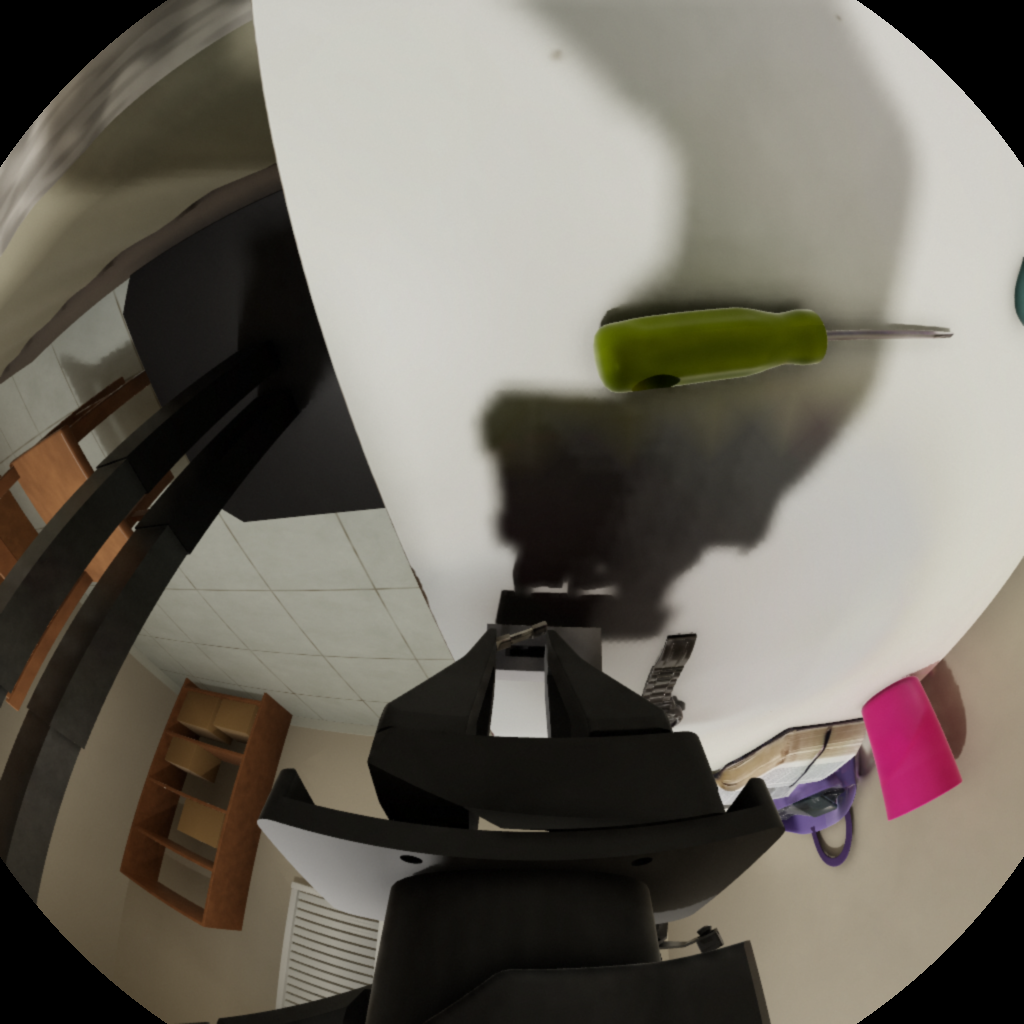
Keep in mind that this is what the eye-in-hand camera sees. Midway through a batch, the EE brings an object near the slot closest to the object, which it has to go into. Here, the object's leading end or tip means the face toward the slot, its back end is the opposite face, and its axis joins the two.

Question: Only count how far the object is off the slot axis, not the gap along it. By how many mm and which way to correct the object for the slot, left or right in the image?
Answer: 6.8 mm right
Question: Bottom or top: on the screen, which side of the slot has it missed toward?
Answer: top
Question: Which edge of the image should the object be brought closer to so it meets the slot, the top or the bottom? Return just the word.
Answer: bottom
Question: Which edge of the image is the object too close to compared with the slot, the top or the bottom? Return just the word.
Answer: top
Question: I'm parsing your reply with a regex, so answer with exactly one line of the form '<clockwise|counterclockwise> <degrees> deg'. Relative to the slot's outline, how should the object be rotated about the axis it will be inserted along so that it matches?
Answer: clockwise 23 deg
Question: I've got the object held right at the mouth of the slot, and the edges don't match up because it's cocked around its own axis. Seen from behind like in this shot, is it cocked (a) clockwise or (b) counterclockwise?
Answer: b
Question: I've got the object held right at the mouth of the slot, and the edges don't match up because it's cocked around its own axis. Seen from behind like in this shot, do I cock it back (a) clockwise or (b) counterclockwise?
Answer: a
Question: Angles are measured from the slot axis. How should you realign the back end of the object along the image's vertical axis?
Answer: Tilt it down
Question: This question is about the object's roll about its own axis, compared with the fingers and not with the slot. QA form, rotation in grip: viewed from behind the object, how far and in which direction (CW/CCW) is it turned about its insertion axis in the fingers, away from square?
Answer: 23° CCW
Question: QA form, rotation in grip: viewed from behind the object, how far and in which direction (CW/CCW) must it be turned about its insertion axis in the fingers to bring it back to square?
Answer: 23° CW
